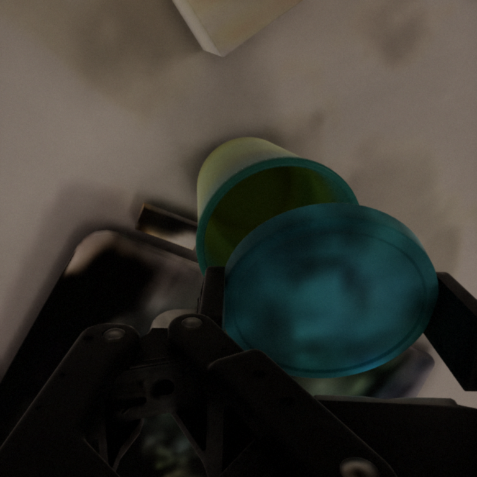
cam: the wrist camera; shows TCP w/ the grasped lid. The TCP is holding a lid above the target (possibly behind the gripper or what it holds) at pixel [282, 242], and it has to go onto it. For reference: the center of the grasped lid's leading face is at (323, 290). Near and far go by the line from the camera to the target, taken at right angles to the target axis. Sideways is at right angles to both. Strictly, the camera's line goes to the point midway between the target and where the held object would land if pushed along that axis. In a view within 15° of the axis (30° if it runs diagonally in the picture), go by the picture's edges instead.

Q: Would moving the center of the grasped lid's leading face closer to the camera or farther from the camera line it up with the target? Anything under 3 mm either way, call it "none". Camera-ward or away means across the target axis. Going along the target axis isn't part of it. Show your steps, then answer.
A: Leading end at (323, 290), target at (282, 242)
Gap along the axis ≈ 24.0 mm
Pushed straight on, it lands at (303, 260)
Its miss has a component of 26.0 px farther from the camera
Scale that way ≈ 2.2 px/mm
Offset = 26.0 / 2.2 = 11.8 mm
Answer: Closer

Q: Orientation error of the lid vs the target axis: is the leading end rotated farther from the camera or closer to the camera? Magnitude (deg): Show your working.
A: Leading end at (323, 290)
10 mm back along its center line: (328, 310)
If it were straight, that would be at (334, 305)
The difference has a component of 1.4 px farther from the camera
At about 2.41 px/mm, that's 1.4 / 2.41 = 0.6 mm
Its rear end leans asin(0.6 / 10) = 3° that way, so its leading end points closer to the camera
Answer: 3° closer

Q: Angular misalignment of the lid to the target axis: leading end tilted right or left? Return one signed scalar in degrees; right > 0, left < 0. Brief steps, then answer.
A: Leading end at (323, 290)
10 mm back along its center line: (328, 310)
If it were straight, that would be at (334, 305)
The difference has a component of 7.9 px left
At about 3.02 px/mm, that's 7.9 / 3.02 = 2.6 mm
Its rear end leans asin(2.6 / 10) = 15° that way, so its leading end points right
Answer: 15

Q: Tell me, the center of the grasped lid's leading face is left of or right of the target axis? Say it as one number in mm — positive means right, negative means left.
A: 3.1

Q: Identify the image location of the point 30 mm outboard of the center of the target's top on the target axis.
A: (306, 280)

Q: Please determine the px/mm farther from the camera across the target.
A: 2.3

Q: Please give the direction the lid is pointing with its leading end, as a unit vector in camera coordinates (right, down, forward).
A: [0.01, -0.57, 0.82]

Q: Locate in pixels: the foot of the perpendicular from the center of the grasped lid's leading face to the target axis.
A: (300, 271)

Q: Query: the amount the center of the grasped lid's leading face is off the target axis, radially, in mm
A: 12.2
